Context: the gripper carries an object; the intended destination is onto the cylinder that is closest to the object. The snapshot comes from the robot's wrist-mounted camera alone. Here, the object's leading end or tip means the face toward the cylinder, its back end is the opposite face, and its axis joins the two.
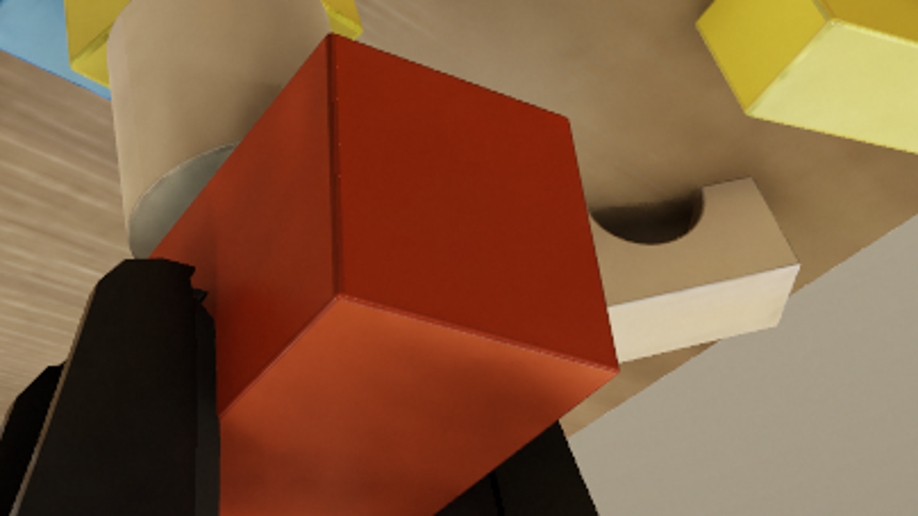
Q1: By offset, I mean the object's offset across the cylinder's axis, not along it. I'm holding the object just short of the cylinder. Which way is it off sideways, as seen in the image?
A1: Right.
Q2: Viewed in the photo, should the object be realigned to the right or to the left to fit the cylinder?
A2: Left
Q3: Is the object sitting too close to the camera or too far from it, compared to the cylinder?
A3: Too close
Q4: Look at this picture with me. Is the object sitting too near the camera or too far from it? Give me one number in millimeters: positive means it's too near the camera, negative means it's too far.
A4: +4.1 mm
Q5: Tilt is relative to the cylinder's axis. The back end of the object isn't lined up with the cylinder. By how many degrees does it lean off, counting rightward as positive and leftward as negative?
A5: -10°
